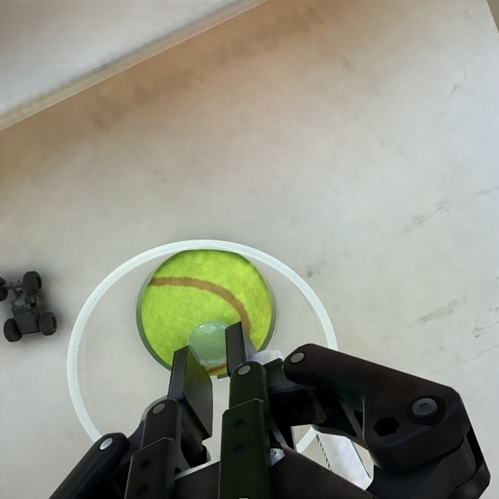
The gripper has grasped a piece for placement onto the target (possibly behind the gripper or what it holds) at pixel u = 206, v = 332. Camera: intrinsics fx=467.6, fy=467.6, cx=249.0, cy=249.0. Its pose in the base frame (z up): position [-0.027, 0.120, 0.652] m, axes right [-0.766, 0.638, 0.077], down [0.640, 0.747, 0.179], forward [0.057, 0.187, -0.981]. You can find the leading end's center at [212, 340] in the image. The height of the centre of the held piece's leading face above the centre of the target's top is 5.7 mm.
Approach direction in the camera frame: [-0.08, -0.18, 0.98]

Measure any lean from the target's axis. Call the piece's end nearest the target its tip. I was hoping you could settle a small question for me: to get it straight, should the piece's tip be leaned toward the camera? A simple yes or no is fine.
No

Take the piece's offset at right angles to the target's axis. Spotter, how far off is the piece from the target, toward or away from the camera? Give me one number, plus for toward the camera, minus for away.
-1.7 mm

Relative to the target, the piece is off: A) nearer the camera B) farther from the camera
B

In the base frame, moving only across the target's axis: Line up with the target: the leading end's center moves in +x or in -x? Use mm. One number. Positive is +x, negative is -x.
0.8
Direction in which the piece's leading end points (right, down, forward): [-0.07, -0.28, 0.96]
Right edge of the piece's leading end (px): [235, 341]

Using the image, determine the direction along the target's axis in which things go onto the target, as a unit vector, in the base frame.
[0.00, 0.00, -1.00]
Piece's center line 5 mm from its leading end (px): [212, 346]
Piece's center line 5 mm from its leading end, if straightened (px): [212, 345]

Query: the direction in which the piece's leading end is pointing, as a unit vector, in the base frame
[-0.07, -0.07, -0.99]
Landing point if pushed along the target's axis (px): [212, 336]
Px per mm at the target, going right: 2.3
